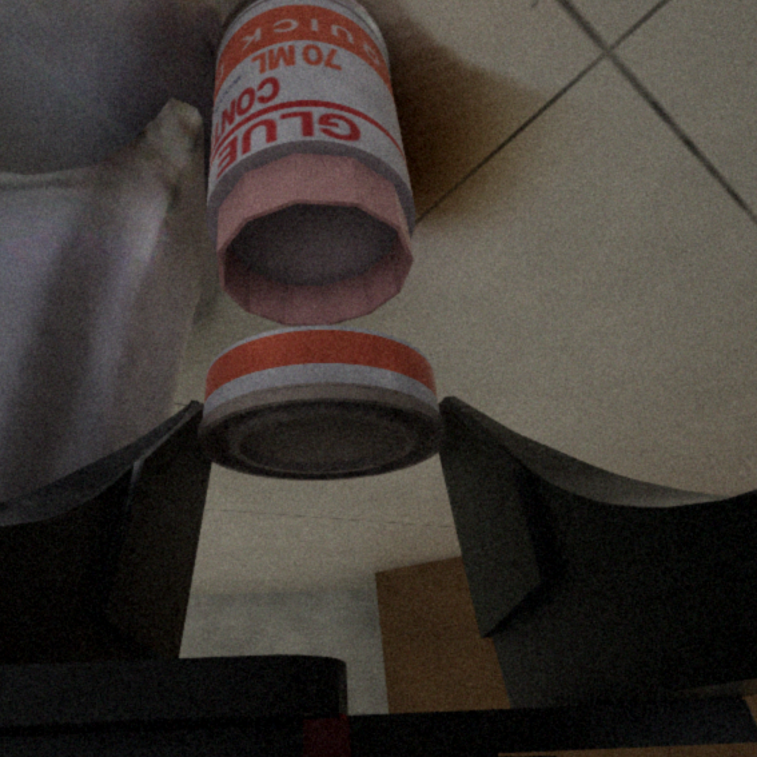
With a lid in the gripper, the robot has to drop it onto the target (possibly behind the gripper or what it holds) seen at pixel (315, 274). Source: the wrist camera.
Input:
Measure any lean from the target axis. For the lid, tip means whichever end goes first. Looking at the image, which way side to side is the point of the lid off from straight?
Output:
Right
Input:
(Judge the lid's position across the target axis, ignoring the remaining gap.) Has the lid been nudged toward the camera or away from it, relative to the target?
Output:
Away from it
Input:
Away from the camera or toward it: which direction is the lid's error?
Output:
Away from the camera.
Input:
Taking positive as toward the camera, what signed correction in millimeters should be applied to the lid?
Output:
+11.5 mm
